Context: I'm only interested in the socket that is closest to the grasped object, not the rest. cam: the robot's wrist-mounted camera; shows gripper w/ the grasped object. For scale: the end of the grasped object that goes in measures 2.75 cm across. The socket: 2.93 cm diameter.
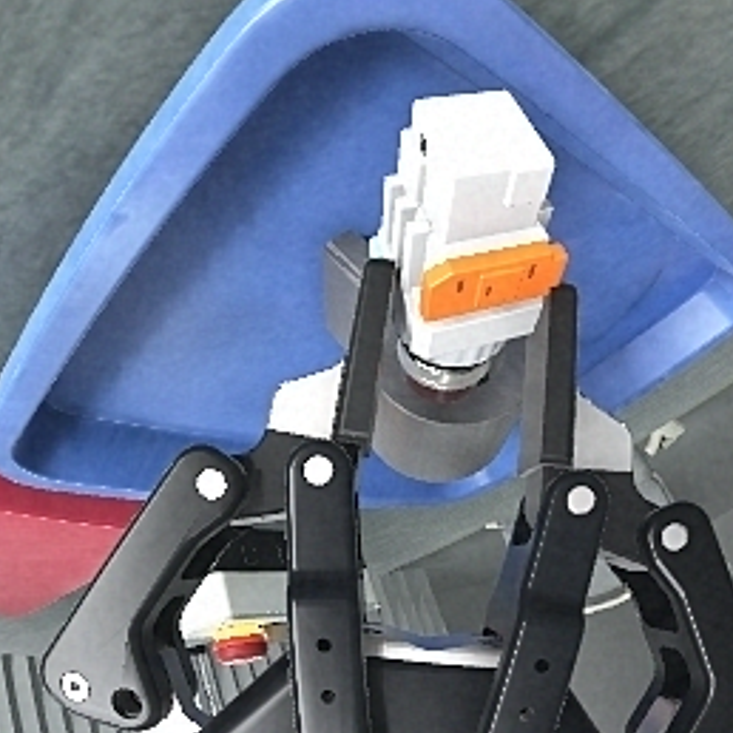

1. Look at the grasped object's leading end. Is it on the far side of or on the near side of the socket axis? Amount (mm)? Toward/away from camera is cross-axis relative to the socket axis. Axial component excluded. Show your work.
Leading end at (441, 369), socket at (453, 343)
Gap along the axis ≈ 1.7 mm
Pushed straight in, it lands at (440, 372)
Its miss has a component of 31.9 px to the near side
Scale that way ≈ 3.13 px/mm
Offset = 31.9 / 3.13 = 10.2 mm
Final answer: Near side, 10.2 mm

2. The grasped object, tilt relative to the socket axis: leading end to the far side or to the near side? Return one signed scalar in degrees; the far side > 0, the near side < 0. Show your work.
If it were straight, the grasped object would be seen about 29° from end-on
It's seen about 31° from end-on
Its rear end leans 31 - 29 = 2° to the far side, so its leading end points to the near side
Final answer: -2

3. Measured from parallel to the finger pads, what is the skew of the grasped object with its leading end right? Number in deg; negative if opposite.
+1

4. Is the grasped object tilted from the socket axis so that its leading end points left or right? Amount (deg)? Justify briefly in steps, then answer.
Leading end at (441, 369)
50 mm back along its center line: (465, 246)
If it were straight, that would be at (468, 253)
The difference has a component of 5.0 px left
At about 4.85 px/mm, that's 5.0 / 4.85 = 1.0 mm
Its rear end leans asin(1.0 / 50) = 1° that way, so its leading end points right
Final answer: Right, 1°
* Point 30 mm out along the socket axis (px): (469, 279)
